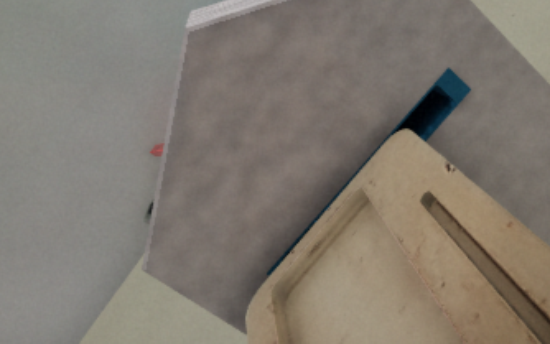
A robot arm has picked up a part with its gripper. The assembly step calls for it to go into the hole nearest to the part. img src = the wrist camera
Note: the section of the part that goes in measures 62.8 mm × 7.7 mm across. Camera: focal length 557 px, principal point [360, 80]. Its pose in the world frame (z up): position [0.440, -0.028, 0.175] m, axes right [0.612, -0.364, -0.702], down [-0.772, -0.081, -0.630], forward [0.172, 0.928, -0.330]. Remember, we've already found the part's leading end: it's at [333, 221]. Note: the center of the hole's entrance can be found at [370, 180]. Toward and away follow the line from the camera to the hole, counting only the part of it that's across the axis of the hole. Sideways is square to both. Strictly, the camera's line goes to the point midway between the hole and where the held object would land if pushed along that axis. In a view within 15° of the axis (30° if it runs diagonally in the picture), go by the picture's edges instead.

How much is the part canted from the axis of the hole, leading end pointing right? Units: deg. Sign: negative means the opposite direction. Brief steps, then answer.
Leading end at [333, 221]
30 mm back along its center line: [361, 282]
If it were straight, that would be at [363, 284]
The difference has a component of 0.9 px left
At about 4.79 px/mm, that's 0.9 / 4.79 = 0.2 mm
Its rear end leans asin(0.2 / 30) = 0° that way
So: 0
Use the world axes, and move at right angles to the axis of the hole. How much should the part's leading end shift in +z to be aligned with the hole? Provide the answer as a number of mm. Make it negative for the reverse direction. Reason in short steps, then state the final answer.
Move right ≈ 13.9 mm, along [0.93, -0.16, -0.32]
Move away from the camera ≈ -2.0 mm, along [-0.32, 0.05, -0.95]
z: 13.9 × -0.32 + -2.0 × -0.95 = -2.5 mm
So: -2.5
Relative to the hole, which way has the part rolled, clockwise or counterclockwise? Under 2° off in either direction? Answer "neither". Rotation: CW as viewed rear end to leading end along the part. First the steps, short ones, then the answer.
Across its leading end, its midline runs from [262, 304] to [404, 138]
Matched to the hole, that would run from [261, 303] to [405, 139]
So it's rolled about 1° counterclockwise
So: neither
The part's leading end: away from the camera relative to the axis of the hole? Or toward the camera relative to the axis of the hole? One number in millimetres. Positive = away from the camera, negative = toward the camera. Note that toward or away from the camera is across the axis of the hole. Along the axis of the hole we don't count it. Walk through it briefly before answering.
Leading end at [333, 221], hole at [370, 180]
Gap along the axis ≈ 4.9 mm
Pushed straight in, it lands at [329, 213]
Its miss has a component of 6.7 px away from the camera
Scale that way ≈ 3.3 px/mm
Offset = 6.7 / 3.3 = 2.0 mm
So: 2.0
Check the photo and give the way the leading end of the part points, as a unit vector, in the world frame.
[0.16, 0.99, -0.02]
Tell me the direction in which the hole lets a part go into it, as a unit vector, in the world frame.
[0.17, 0.99, 0.00]
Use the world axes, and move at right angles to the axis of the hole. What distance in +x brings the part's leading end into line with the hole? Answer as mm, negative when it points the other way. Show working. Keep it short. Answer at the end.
Move right ≈ 13.9 mm, along [0.93, -0.16, -0.32]
Move away from the camera ≈ -2.0 mm, along [-0.32, 0.05, -0.95]
x: 13.9 × 0.93 + -2.0 × -0.32 = 13.6 mm
So: 13.6
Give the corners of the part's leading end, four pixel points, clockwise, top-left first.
[394, 130], [414, 147], [273, 311], [250, 297]
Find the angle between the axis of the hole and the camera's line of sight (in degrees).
27
